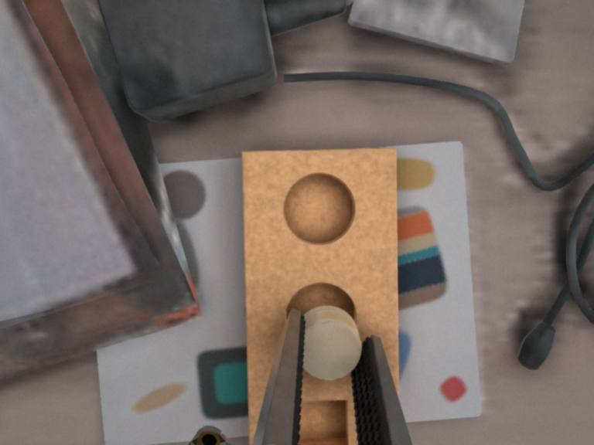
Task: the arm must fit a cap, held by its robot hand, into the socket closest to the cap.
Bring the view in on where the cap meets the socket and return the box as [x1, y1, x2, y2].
[210, 230, 400, 420]
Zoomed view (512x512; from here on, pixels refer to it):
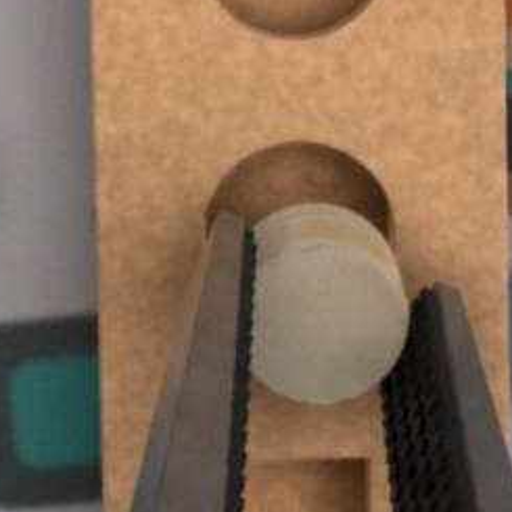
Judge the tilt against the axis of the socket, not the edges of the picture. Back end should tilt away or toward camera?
toward
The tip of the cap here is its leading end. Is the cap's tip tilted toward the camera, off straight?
Yes.
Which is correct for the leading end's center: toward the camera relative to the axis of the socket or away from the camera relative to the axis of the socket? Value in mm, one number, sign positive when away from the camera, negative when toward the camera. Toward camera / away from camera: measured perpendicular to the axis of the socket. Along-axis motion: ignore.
7.5
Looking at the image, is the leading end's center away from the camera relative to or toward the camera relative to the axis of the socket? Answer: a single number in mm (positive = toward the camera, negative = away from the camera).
-7.5
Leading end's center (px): (312, 282)
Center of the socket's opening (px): (299, 236)
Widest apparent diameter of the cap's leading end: 170 px
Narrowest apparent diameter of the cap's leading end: 158 px
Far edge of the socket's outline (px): (315, 331)
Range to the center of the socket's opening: 21.9 cm
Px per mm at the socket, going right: 5.5
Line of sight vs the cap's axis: 25°
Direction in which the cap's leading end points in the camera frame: [-0.03, -0.17, 0.99]
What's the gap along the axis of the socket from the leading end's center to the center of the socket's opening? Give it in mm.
Can't tell exactly when looking along the axis: roughly 0 to 21 mm. A side view would help.
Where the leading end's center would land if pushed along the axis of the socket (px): (311, 276)
